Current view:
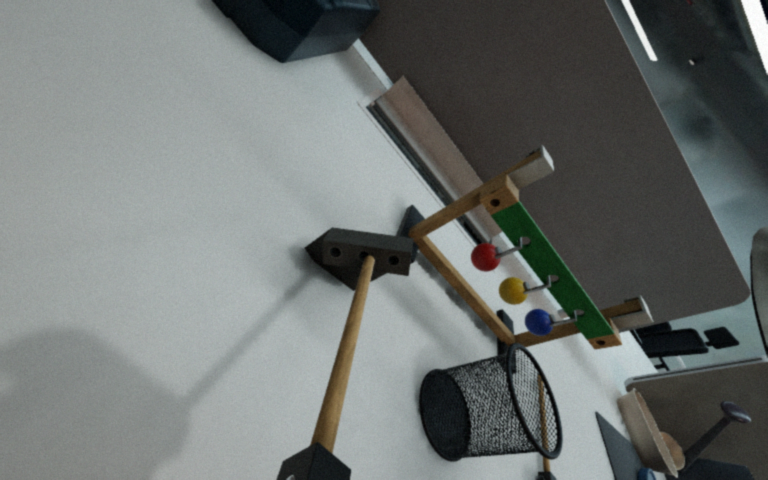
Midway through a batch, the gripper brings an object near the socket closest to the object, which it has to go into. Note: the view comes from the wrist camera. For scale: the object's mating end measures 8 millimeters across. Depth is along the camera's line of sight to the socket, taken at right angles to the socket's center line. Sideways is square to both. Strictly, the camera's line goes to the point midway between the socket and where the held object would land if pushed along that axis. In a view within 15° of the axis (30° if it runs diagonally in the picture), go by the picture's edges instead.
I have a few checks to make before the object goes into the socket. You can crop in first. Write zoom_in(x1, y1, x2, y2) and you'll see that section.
zoom_in(330, 200, 430, 300)
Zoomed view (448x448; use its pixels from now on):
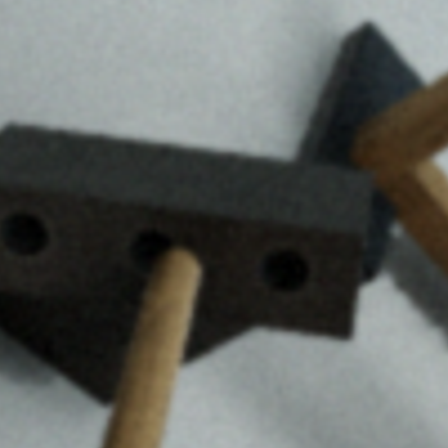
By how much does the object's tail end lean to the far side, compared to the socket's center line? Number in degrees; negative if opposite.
-4
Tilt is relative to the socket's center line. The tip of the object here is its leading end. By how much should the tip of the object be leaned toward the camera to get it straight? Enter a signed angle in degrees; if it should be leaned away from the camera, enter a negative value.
4°
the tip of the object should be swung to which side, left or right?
right
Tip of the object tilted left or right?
Left
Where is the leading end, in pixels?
(177, 267)
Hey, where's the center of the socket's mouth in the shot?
(152, 252)
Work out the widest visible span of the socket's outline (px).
51 px
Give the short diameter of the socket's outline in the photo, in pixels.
44 px
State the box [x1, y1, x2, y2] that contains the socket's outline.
[127, 229, 178, 275]
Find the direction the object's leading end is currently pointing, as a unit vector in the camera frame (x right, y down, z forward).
[0.07, -0.37, 0.93]
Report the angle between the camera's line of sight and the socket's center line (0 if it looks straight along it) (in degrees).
30°
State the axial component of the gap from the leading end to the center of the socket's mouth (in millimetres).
3.6 mm
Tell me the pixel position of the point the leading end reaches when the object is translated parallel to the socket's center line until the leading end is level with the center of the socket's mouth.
(181, 257)
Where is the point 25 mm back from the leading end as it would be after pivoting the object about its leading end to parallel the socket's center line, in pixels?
(149, 342)
